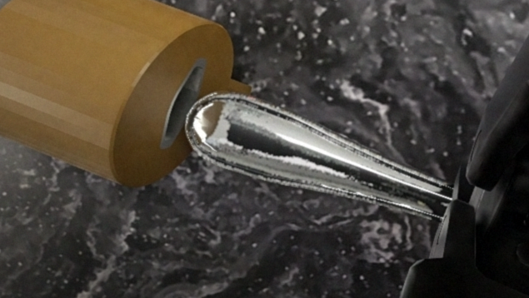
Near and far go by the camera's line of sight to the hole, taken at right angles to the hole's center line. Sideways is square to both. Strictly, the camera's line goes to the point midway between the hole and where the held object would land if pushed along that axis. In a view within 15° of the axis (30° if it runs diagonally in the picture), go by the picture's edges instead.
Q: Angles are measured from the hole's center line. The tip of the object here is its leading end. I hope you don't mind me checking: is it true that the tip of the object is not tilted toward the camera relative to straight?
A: No
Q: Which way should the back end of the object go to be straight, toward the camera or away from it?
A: Toward the camera, by 3°.
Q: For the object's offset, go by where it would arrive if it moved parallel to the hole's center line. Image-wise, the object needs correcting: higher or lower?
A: Higher
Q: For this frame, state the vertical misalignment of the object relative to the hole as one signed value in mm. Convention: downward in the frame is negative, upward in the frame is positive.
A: -2.4 mm
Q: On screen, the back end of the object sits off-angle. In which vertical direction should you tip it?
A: Down
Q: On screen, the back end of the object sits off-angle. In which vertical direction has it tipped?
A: Up
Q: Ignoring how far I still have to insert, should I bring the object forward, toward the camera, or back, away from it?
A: I should bring it forward.
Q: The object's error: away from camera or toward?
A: Away from the camera.
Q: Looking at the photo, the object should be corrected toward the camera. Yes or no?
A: Yes
